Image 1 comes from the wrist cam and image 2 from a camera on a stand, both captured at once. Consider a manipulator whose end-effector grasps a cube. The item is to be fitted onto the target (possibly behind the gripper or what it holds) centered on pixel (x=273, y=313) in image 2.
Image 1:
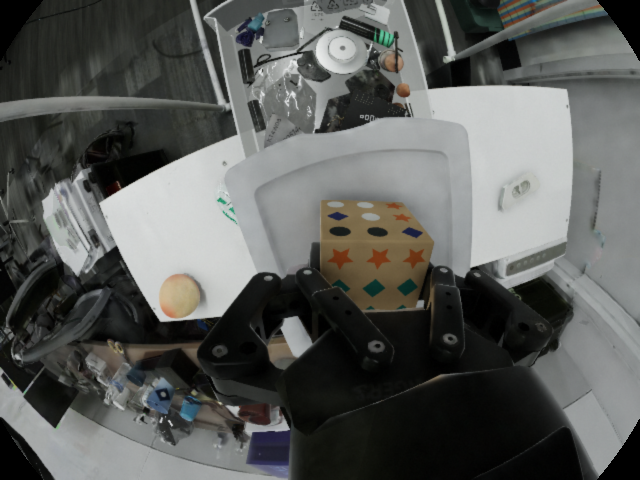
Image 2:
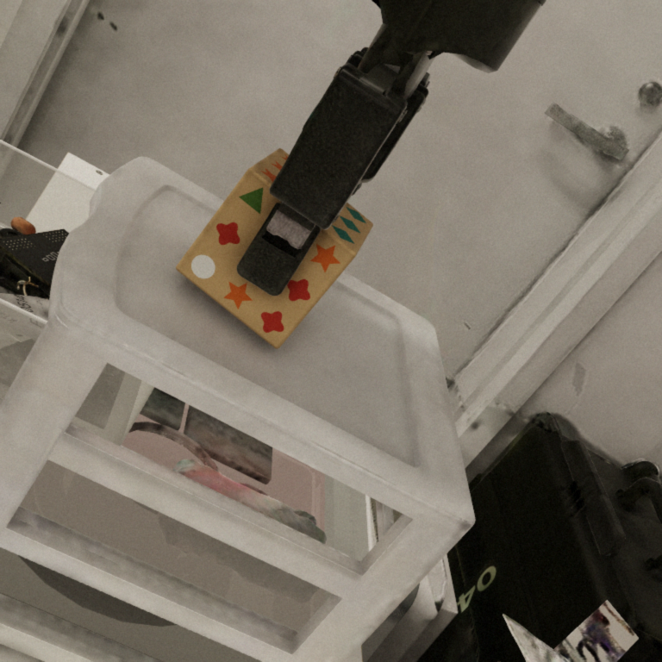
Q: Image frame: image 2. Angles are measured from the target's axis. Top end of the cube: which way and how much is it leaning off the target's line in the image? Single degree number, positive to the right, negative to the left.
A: 4°

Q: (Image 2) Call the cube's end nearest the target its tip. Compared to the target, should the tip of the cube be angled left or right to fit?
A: Right.

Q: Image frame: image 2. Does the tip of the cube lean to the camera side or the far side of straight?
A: It leans to the camera side, by 2°.

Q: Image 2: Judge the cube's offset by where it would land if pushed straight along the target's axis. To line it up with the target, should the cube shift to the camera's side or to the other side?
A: the other side

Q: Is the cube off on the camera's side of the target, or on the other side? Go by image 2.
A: the camera's side

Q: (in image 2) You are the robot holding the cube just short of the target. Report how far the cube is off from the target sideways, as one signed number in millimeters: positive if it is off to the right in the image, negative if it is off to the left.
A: -18 mm

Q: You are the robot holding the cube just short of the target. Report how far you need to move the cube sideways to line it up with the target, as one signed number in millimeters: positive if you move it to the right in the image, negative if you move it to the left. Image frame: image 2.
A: +18 mm

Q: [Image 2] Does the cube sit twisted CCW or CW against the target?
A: It sits twisted 14° CW.

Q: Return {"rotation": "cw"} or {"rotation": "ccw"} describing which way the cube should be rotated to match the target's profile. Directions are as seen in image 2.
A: {"rotation": "ccw"}

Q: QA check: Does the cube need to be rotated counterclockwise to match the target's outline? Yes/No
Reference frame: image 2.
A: Yes
